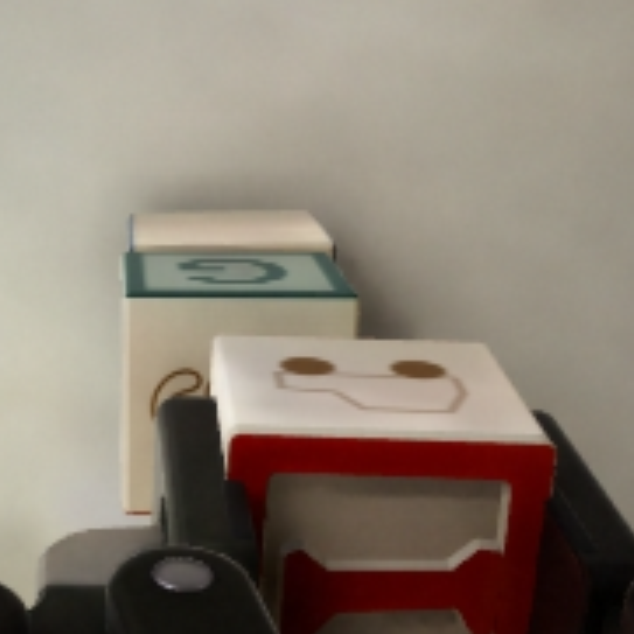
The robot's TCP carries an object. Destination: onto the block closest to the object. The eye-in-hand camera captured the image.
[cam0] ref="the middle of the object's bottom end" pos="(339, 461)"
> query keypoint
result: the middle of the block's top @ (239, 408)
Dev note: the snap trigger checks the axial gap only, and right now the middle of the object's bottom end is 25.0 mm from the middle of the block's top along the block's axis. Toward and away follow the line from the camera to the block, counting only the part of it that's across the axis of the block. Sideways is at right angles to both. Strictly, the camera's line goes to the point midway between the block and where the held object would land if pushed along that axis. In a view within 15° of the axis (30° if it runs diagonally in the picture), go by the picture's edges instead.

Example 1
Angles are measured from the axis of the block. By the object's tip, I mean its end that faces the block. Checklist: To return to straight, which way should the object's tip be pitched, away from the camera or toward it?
The tip should be pitched 3.9° away from the camera.
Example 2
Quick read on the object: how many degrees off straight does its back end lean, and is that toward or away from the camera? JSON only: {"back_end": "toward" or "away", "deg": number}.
{"back_end": "away", "deg": 3.9}
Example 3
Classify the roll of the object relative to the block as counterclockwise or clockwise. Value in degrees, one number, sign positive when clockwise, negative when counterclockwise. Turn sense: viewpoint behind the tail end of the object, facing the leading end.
1.3
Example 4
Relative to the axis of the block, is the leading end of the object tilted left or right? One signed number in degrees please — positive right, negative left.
2.1
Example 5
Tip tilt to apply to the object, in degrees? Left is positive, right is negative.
+2.1°
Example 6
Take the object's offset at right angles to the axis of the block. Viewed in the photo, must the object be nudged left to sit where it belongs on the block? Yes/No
Yes
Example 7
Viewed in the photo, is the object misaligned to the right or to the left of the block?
Right
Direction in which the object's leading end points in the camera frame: [0.06, -0.30, 0.95]
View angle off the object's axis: 24.0°
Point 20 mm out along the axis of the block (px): (253, 457)
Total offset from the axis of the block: 9.3 mm
